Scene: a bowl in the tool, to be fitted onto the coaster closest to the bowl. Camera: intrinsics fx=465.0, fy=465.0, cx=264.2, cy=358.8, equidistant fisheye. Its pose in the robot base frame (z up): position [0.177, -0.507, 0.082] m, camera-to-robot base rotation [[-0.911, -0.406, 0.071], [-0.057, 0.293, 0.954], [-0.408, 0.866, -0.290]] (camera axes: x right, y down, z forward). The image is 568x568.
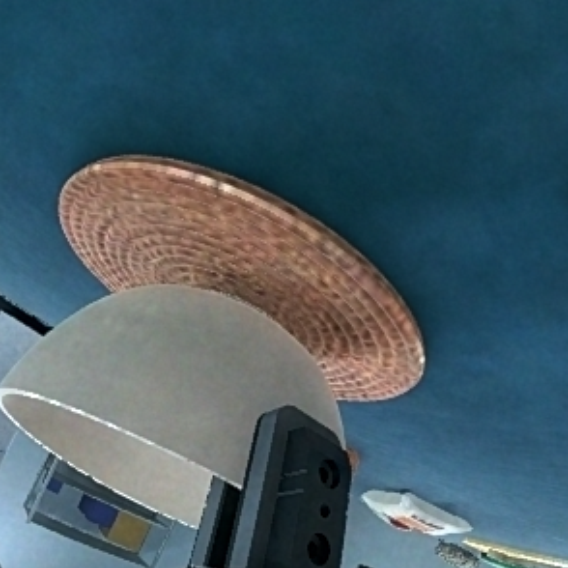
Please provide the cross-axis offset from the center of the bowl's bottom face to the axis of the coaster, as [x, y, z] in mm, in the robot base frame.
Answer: [8.4, 12.0, 0.0]
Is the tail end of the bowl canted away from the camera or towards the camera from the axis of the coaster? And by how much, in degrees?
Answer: 12 degrees towards
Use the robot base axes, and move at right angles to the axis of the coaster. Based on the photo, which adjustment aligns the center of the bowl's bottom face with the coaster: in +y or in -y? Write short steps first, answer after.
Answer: Move right ≈ -6.0 mm, along [-0.98, 0.18, 0.00]
Move away from the camera ≈ 13.3 mm, along [0.18, 0.98, 0.00]
y: -6.0 × 0.18 + 13.3 × 0.98 = 12.0 mm
Answer: +y
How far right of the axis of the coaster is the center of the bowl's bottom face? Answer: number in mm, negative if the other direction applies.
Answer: 6.0
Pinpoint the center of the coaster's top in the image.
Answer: (225, 312)
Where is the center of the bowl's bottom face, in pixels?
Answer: (230, 336)
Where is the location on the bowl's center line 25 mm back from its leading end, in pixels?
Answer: (203, 392)
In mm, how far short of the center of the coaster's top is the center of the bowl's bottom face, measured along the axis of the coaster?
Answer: 12.3 mm
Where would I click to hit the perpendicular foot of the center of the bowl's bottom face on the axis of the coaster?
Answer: (211, 338)
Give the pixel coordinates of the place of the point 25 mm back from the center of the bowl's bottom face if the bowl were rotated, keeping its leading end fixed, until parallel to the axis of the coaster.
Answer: (200, 395)
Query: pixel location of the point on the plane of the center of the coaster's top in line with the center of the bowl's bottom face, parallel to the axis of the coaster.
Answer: (244, 308)
